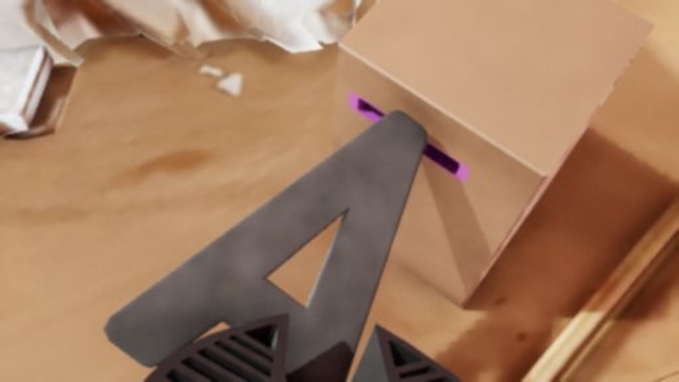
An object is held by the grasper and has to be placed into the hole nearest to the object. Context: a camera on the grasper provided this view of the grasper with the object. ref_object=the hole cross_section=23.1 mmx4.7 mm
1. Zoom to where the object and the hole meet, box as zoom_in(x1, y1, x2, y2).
zoom_in(180, 0, 560, 380)
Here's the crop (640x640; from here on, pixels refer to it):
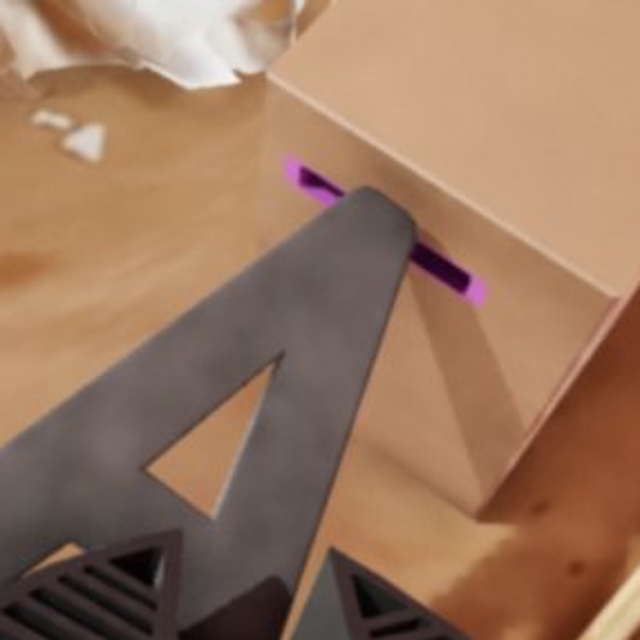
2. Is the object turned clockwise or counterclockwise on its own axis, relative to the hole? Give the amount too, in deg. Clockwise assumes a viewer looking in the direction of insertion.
clockwise, 16°
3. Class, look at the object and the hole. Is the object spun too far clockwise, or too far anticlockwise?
clockwise
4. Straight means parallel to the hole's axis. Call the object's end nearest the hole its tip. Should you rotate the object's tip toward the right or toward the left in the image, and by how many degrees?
Toward the right, 4°
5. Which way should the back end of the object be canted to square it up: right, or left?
It should be canted left.
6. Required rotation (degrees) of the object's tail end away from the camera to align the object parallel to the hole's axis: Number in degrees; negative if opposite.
-4
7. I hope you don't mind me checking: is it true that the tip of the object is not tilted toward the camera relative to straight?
No
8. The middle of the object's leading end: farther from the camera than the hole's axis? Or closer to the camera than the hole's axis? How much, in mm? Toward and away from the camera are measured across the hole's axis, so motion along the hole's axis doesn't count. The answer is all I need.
closer, 9 mm
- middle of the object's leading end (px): (389, 206)
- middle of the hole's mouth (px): (382, 229)
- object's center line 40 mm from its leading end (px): (159, 520)
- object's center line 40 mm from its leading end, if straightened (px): (139, 499)
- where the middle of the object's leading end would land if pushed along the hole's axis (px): (401, 191)
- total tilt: 5°
